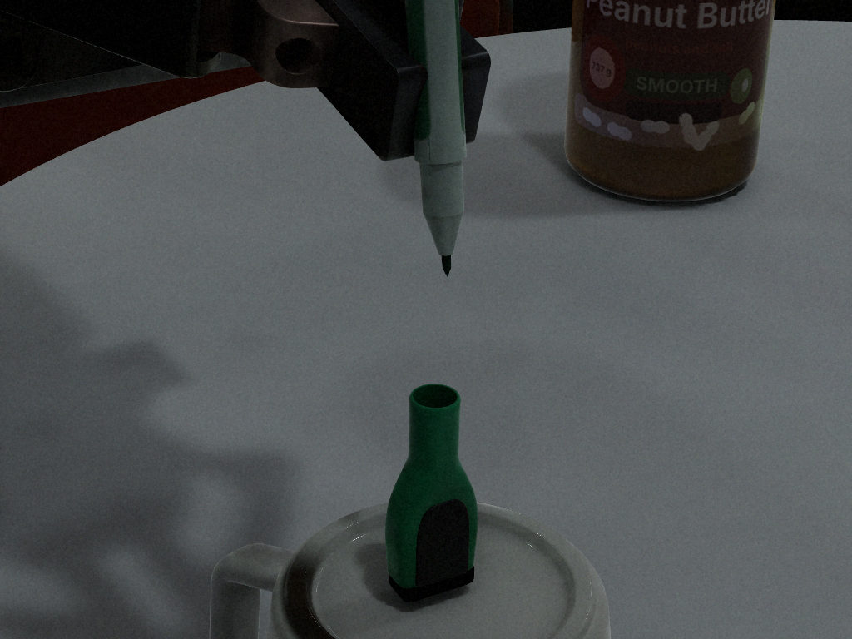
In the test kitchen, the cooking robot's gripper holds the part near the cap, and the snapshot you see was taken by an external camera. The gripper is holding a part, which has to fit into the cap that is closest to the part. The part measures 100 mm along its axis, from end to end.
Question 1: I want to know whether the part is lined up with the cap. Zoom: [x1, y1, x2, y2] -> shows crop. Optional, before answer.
[260, 80, 640, 460]
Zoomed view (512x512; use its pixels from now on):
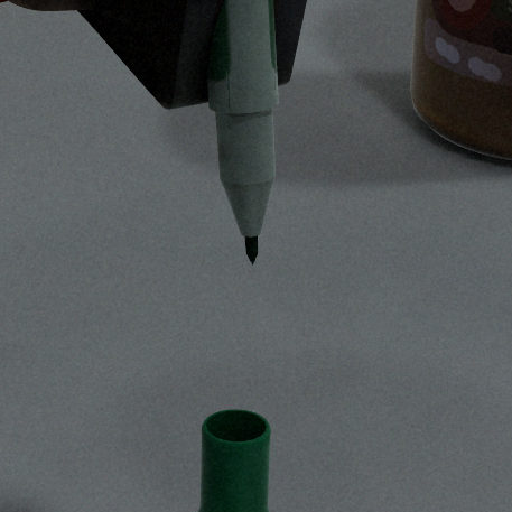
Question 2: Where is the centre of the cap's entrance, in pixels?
(236, 426)
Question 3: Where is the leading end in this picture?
(252, 265)
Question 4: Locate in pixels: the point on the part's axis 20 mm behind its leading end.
(245, 137)
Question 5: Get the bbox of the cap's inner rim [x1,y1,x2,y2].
[206, 410, 266, 441]
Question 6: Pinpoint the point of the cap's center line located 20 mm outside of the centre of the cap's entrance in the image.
(239, 312)
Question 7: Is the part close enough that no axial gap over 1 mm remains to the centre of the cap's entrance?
no
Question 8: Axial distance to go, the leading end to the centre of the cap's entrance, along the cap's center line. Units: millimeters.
27.3 mm
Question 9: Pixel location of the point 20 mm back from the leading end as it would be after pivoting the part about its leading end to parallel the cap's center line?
(256, 144)
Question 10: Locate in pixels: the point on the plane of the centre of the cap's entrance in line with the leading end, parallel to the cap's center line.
(248, 421)
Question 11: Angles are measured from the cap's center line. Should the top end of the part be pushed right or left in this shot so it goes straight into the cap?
Right.
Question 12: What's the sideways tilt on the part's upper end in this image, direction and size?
Left, 5°
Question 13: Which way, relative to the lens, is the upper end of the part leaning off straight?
Away from the lens
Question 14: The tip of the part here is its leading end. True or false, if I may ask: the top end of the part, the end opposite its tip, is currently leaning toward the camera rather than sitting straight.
False
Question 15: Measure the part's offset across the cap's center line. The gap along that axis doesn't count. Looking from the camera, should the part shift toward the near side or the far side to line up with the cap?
Near side
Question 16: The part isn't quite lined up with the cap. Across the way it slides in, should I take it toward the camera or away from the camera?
toward
